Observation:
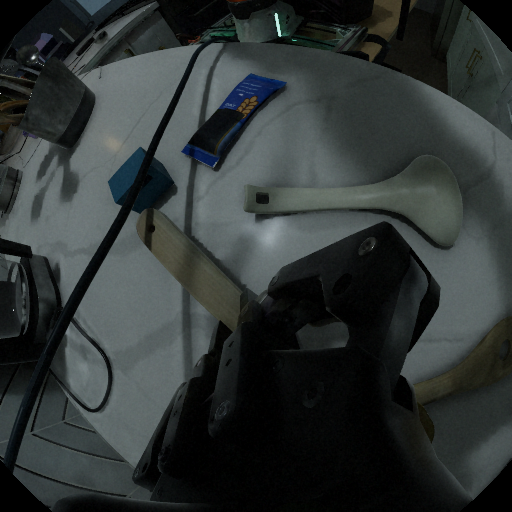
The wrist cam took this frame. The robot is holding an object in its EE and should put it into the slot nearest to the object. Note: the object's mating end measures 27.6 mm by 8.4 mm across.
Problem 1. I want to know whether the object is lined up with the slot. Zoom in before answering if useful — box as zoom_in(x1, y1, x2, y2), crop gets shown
zoom_in(60, 90, 290, 320)
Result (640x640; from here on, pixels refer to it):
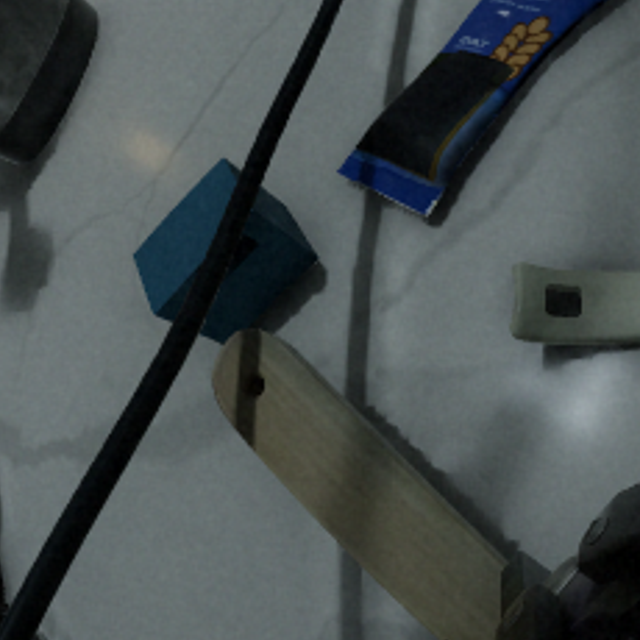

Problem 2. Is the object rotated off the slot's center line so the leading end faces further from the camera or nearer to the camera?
Further

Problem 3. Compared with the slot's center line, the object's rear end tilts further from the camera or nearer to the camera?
Nearer

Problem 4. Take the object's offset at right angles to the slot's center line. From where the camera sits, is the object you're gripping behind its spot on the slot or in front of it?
In front

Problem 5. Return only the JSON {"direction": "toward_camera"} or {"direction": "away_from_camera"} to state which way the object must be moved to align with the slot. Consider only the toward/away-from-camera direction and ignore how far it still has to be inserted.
{"direction": "away_from_camera"}

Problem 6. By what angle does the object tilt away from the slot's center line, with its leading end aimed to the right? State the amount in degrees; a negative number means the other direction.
-11

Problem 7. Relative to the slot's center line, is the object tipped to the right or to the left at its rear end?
Right

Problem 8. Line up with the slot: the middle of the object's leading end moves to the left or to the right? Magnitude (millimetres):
9.3 mm right

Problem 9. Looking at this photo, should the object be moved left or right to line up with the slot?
It should be moved right.

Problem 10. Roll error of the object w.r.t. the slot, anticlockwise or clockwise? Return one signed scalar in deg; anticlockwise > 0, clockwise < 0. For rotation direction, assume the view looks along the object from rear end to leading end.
0

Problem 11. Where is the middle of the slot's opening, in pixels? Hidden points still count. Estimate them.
(223, 267)

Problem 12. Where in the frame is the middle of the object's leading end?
(230, 348)

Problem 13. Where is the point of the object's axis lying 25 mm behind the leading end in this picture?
(273, 398)

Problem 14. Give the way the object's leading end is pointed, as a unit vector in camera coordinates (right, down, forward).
[-0.73, -0.64, 0.24]

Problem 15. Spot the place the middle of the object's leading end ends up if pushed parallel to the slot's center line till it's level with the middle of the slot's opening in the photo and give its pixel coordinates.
(193, 266)

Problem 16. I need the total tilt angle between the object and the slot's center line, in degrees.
12
